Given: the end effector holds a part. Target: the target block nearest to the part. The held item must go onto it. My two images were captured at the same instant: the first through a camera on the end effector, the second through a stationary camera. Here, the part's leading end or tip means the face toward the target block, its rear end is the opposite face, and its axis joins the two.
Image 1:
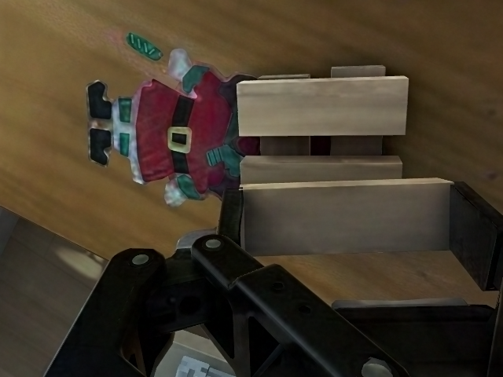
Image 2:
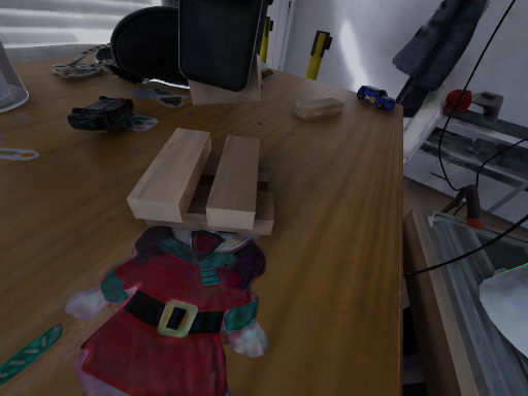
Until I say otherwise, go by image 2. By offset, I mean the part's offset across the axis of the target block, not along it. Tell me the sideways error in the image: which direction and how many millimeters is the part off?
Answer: Left, 3 mm
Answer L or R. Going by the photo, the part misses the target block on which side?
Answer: L
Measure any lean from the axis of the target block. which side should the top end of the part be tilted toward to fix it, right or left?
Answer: right
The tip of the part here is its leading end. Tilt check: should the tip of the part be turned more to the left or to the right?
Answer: left
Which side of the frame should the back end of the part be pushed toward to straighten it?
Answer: Right
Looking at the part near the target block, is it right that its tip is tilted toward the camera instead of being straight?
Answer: Yes
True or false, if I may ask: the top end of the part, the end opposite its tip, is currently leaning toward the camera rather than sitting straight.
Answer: False
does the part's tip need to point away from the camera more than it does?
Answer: yes
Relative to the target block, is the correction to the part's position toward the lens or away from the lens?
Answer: Toward the lens
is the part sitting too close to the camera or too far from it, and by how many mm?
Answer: too far from the camera, 10 mm
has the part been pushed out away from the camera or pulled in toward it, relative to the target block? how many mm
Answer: pushed out away from the camera, 10 mm
